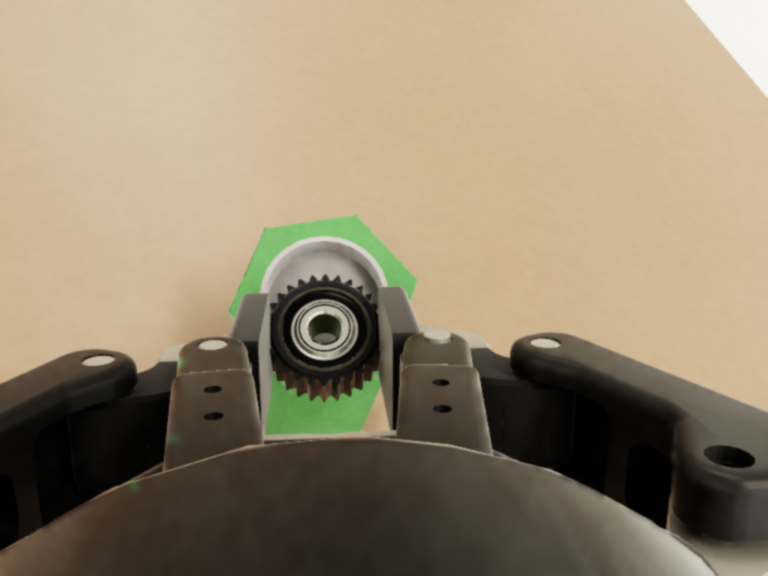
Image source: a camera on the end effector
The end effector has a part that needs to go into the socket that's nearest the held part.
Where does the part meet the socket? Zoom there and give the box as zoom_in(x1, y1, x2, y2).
zoom_in(60, 136, 500, 576)
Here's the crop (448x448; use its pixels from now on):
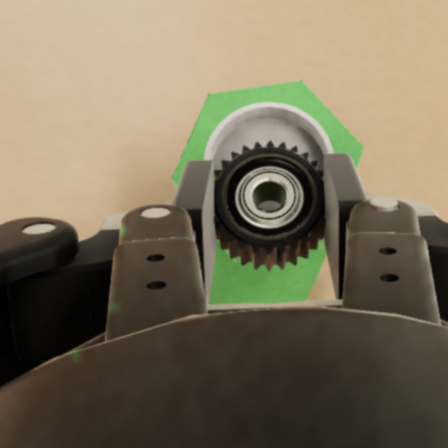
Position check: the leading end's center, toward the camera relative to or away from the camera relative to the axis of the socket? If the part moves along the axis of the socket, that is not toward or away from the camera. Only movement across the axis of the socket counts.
toward
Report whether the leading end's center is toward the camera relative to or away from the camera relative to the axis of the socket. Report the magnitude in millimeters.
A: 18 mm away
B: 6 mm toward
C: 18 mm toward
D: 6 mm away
C
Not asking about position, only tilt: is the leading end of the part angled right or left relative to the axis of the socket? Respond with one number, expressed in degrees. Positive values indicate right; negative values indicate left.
1.2
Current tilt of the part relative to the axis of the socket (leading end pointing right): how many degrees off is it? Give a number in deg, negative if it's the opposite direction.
1.2
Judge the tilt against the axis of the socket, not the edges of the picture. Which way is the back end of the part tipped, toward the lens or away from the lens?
Away from the lens
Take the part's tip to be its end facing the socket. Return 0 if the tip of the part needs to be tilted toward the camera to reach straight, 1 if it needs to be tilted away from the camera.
1
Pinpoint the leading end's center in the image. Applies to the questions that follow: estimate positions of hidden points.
[269, 215]
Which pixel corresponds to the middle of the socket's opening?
[269, 161]
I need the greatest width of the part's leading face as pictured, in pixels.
118
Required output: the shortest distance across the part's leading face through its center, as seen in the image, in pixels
108
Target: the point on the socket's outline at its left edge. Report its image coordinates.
[209, 159]
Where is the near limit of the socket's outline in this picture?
[267, 218]
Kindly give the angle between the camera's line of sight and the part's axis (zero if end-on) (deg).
23.2
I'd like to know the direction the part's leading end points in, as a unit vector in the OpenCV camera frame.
[-0.06, 0.46, 0.89]
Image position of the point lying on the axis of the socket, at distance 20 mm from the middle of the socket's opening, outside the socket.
[270, 132]
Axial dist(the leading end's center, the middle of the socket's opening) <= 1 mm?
no
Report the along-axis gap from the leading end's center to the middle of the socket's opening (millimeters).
10
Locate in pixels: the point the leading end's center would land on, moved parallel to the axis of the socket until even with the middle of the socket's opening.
[269, 226]
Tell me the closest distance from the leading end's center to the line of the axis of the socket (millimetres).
18
